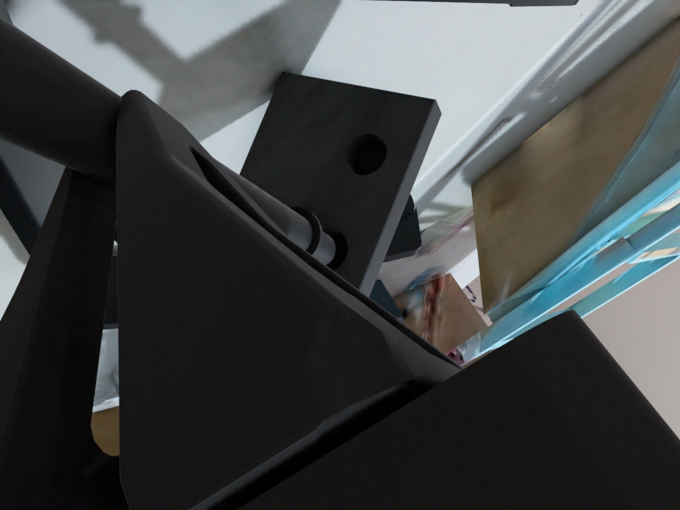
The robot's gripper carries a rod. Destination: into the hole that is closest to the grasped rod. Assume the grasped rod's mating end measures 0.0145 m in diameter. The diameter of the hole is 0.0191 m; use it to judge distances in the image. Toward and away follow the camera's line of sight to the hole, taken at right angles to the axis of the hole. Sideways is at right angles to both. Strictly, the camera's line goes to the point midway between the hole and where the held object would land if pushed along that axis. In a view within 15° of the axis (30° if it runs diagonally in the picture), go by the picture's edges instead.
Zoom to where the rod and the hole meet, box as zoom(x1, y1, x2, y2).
zoom(250, 200, 400, 350)
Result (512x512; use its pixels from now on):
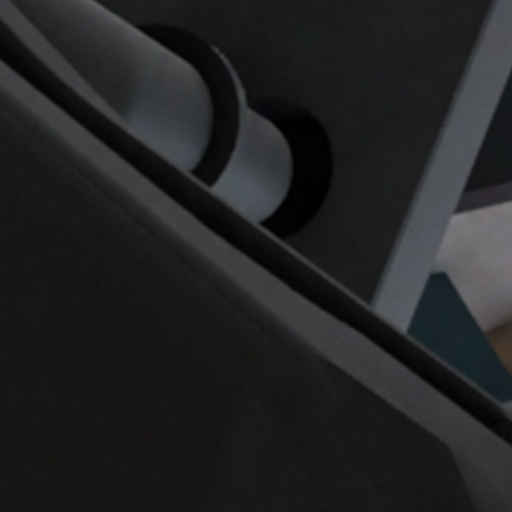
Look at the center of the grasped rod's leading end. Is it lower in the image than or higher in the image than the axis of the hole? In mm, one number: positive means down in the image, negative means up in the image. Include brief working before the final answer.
Leading end at (235, 170), hole at (262, 170)
Gap along the axis ≈ 5.8 mm
Pushed straight in, it lands at (255, 180)
Its miss has a component of 12.3 px down in the image
Scale that way ≈ 7.88 px/mm
Offset = 12.3 / 7.88 = 1.6 mm
So: 1.6
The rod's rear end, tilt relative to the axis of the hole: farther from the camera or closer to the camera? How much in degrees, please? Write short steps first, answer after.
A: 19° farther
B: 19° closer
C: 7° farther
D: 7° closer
If it were straight, the rod would be seen about 29° from end-on
It's seen about 22° from end-on
Its rear end leans 29 - 22 = 7° closer to the camera, so its leading end points farther from the camera
So: D
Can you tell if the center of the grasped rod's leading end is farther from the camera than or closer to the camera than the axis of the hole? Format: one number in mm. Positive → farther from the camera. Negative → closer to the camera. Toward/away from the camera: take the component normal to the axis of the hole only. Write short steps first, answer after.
Leading end at (235, 170), hole at (262, 170)
Gap along the axis ≈ 5.8 mm
Pushed straight in, it lands at (255, 180)
Its miss has a component of 1.4 px farther from the camera
Scale that way ≈ 6.98 px/mm
Offset = 1.4 / 6.98 = 0.2 mm
So: 0.2
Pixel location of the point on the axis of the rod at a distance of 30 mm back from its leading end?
(142, 121)
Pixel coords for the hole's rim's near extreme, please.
(323, 200)
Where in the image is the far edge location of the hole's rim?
(204, 140)
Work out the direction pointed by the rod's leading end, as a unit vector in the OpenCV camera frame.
[0.29, 0.16, 0.94]
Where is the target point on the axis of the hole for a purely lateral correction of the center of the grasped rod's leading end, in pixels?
(242, 159)
